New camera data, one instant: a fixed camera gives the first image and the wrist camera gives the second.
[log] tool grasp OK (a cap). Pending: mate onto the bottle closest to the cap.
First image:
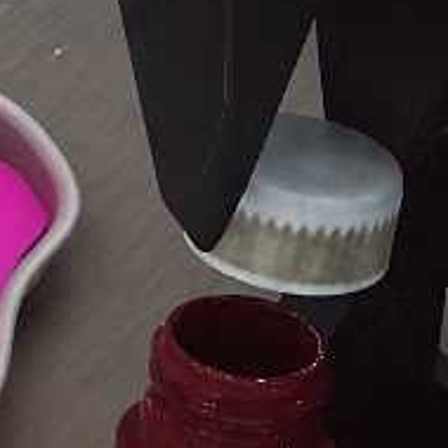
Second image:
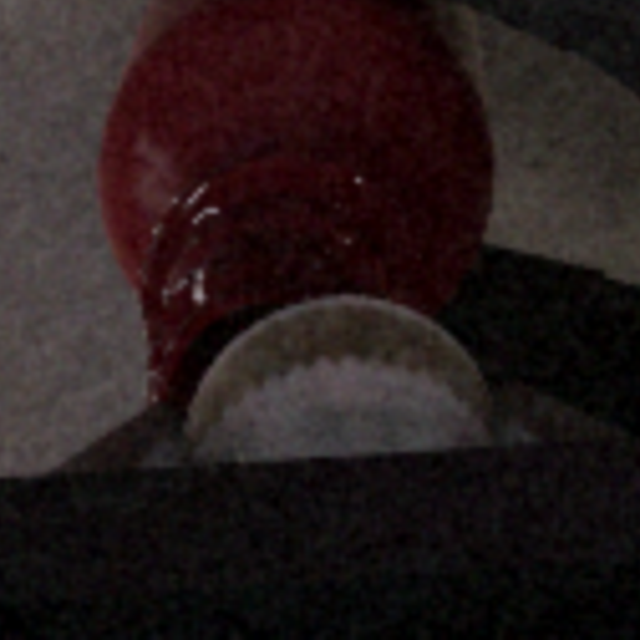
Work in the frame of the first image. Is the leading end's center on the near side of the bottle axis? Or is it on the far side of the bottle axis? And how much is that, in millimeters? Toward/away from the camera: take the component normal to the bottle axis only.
7.2 mm to the far side
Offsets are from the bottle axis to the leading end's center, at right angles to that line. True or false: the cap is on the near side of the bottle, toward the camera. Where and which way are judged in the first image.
False
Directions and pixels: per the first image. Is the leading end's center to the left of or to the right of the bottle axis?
right
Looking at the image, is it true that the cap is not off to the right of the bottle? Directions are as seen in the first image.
No
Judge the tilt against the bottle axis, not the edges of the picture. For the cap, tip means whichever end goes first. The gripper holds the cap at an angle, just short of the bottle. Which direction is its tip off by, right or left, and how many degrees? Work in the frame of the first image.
Left, 1.7 degrees
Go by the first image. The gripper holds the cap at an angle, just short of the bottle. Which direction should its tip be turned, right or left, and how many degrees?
Right, 1.7 degrees
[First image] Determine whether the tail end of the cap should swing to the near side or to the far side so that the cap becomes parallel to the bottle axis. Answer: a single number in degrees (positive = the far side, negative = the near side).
-3.5
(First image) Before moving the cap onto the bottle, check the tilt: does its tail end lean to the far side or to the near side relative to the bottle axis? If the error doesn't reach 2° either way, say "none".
far side
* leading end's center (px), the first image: (285, 246)
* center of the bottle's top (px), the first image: (245, 336)
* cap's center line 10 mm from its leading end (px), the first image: (297, 185)
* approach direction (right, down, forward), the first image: [-0.08, 0.85, 0.52]
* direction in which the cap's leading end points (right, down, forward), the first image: [-0.12, 0.88, 0.47]
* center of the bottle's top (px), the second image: (273, 402)
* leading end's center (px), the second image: (340, 447)
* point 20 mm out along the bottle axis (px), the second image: (258, 541)
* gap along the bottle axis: 12.0 mm
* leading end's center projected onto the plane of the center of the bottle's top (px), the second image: (343, 370)
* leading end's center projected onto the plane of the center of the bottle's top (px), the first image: (272, 315)
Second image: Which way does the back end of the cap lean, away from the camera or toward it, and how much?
Toward the camera, 1.8 degrees.
